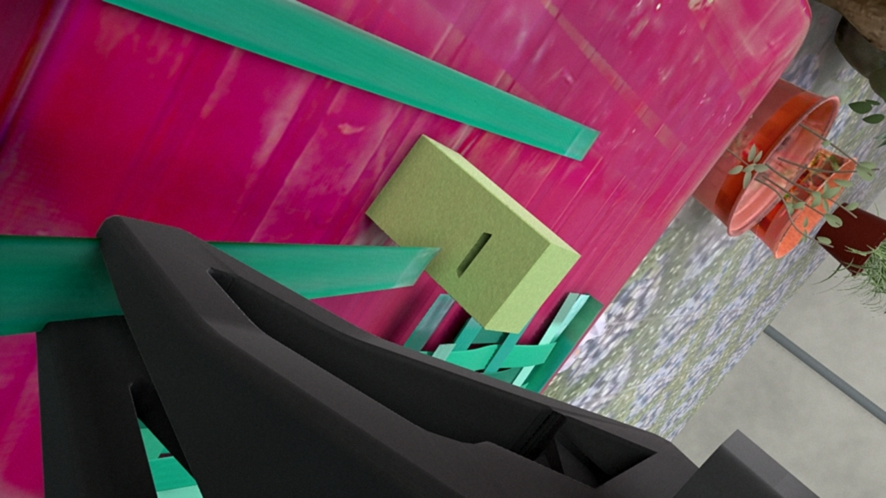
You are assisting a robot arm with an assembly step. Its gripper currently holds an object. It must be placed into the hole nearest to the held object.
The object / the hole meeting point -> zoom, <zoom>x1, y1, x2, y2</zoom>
<zoom>290, 120, 550, 380</zoom>
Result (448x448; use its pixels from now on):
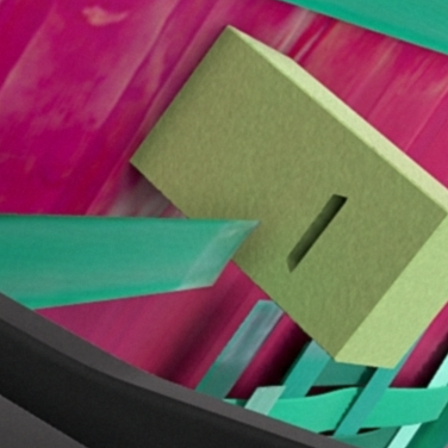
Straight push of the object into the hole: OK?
No. Tilt the object's tail end 4.5° up in the image and 13.9° away from the camera, pivoting on its leading end. Move the object 7.6 mm up in the image and 13.1 mm toward the camera. Then slide it straight in.
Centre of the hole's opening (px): (314, 231)
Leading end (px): (236, 252)
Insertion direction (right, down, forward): [0.47, 0.14, 0.87]
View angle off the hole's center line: 27.5°
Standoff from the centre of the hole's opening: 2.6 mm
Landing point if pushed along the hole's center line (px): (242, 254)
